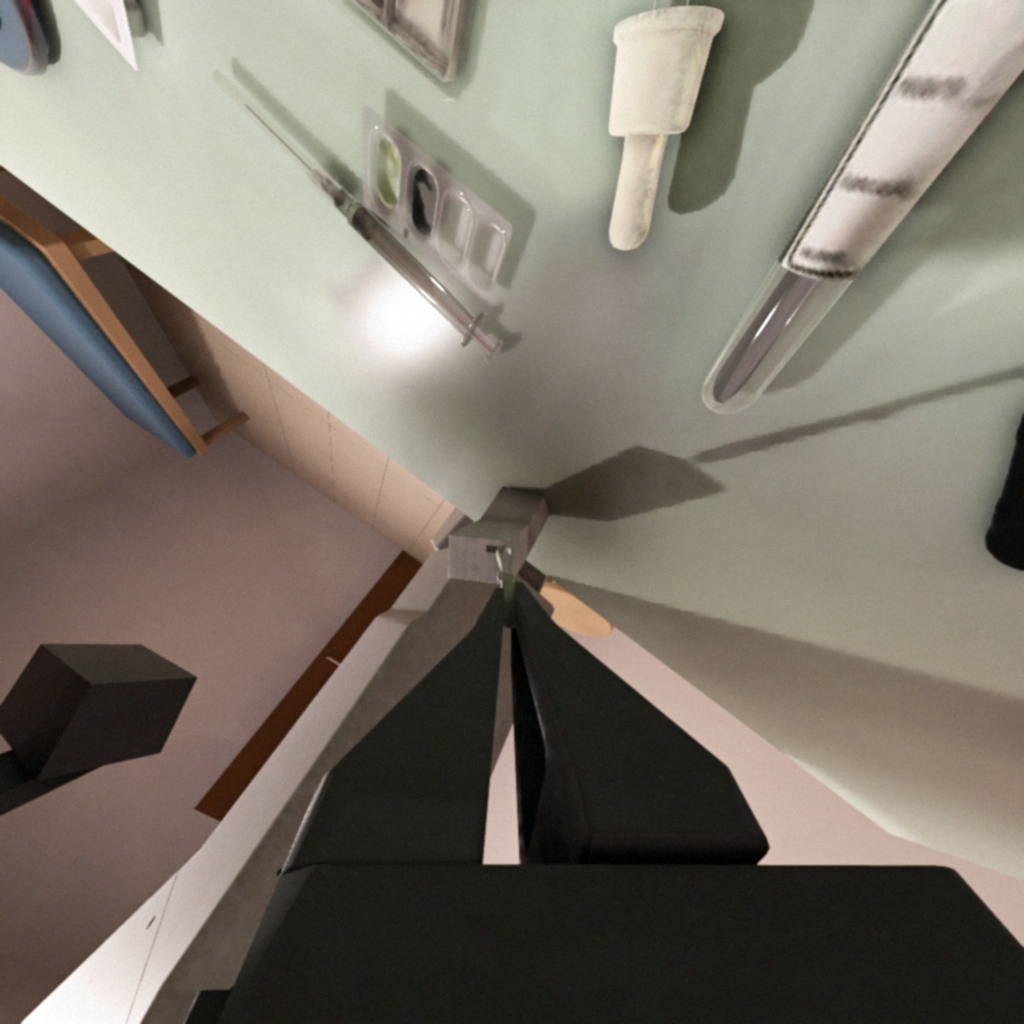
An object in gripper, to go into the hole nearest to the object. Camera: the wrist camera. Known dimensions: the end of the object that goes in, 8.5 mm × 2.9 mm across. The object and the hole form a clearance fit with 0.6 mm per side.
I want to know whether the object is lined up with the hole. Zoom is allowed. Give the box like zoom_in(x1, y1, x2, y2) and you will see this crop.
zoom_in(450, 500, 550, 600)
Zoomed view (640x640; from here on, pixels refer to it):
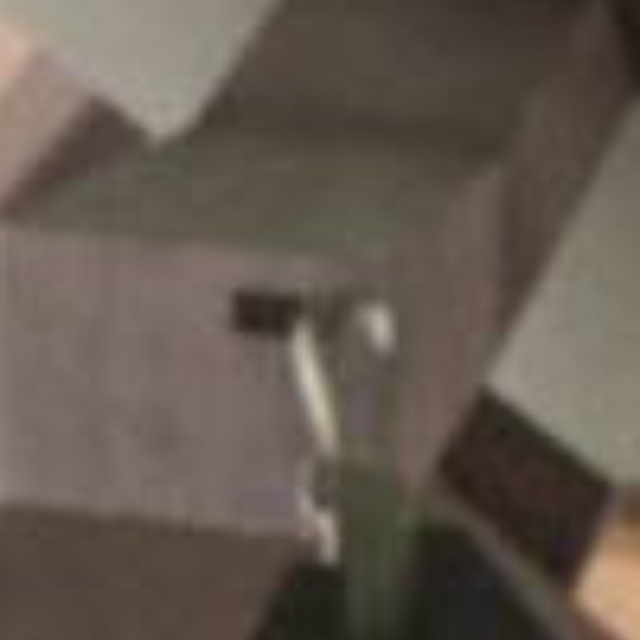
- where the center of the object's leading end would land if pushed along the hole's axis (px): x=355, y=295
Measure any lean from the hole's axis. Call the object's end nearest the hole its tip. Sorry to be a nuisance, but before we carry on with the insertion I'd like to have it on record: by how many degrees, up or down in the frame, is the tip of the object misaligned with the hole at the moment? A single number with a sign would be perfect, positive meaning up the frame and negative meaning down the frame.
+2°
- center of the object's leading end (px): x=350, y=300
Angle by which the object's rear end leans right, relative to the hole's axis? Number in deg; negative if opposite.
15
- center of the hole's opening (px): x=285, y=316
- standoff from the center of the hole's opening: 1.9 mm
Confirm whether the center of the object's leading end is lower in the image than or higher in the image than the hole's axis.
higher
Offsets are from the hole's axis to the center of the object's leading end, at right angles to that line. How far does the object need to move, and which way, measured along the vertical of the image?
2.2 mm toward the bottom
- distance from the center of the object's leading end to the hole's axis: 6.7 mm
